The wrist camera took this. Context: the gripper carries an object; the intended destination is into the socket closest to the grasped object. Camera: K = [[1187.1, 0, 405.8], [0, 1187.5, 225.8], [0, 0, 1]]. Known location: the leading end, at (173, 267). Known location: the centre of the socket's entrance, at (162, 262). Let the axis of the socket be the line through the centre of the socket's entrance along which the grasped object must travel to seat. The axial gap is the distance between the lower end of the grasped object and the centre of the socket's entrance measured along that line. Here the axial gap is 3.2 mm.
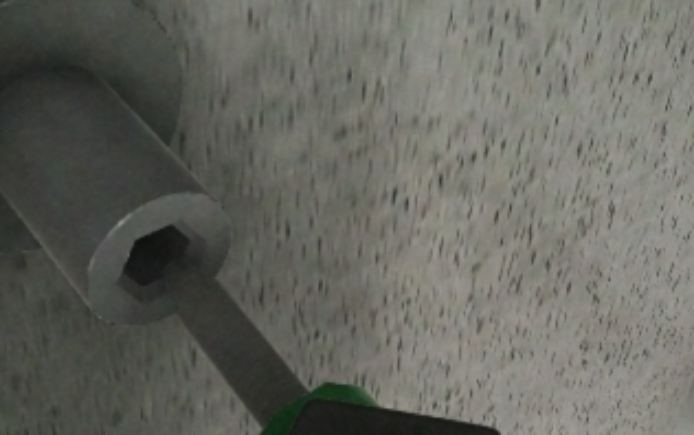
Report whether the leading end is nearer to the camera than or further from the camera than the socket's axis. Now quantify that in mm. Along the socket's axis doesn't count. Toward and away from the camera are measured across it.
1.6 mm nearer
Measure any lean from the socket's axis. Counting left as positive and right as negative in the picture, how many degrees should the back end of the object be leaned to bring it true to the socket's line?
-2°
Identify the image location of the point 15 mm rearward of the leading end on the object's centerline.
(231, 340)
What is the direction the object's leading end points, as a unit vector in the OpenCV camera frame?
[-0.59, -0.59, 0.55]
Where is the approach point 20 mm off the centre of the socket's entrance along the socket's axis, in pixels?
(242, 356)
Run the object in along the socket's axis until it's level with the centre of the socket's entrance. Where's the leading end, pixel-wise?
(160, 253)
